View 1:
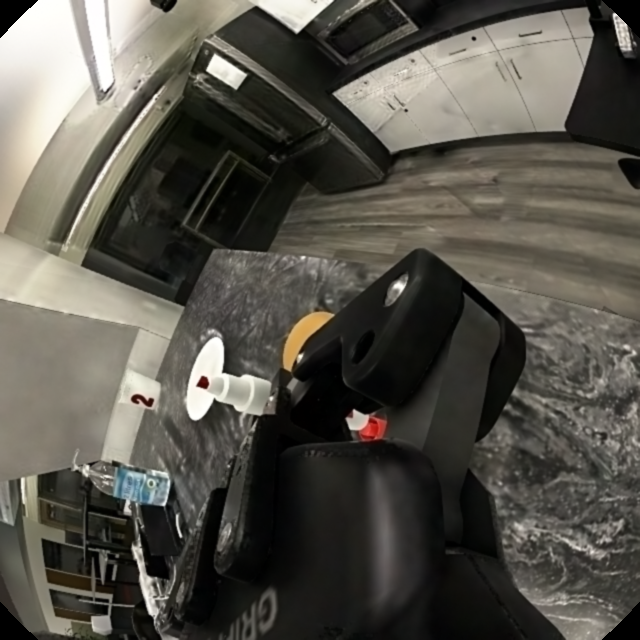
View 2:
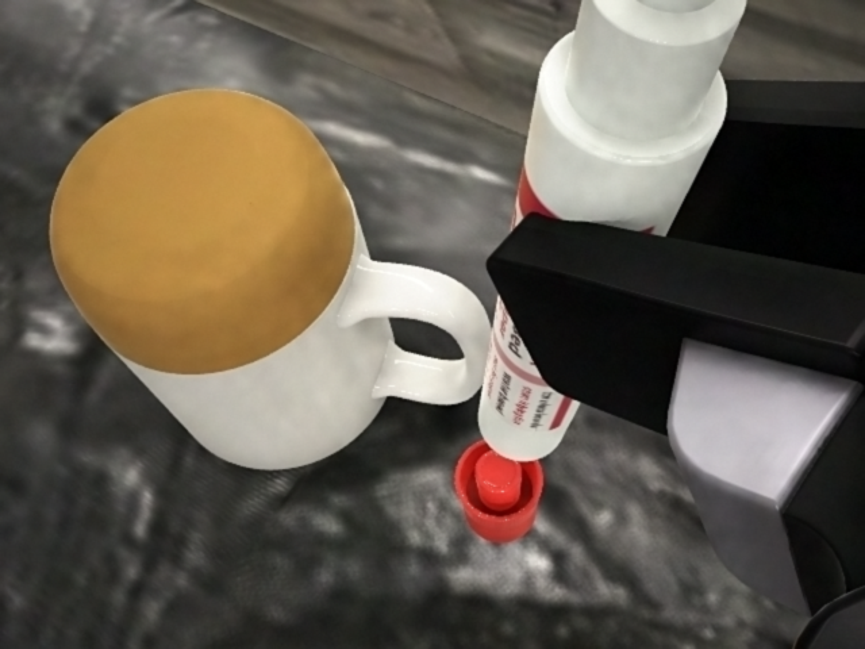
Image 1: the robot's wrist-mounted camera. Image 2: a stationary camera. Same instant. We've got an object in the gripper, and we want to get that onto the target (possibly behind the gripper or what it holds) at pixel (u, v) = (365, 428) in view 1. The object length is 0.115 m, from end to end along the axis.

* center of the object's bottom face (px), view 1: (358, 417)
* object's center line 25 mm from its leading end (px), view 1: (335, 413)
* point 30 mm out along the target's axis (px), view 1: (336, 423)
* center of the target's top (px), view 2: (498, 470)
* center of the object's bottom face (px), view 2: (521, 420)
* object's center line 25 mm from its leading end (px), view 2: (537, 371)
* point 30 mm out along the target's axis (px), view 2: (495, 416)
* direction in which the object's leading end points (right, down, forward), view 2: [-0.01, 0.43, 0.90]
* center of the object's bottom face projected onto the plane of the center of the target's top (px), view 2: (520, 445)
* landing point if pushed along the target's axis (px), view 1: (370, 420)

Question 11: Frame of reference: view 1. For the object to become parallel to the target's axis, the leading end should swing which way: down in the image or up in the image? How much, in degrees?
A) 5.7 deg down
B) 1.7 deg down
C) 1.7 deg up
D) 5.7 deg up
B

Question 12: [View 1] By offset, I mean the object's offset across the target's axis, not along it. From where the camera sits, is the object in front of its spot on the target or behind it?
in front

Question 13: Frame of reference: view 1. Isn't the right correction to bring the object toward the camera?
No

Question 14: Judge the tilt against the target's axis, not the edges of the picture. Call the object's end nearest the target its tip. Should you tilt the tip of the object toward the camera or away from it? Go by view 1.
toward

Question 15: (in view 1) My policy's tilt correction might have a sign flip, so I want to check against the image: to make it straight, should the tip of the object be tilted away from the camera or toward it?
The tip should be tilted toward the camera.
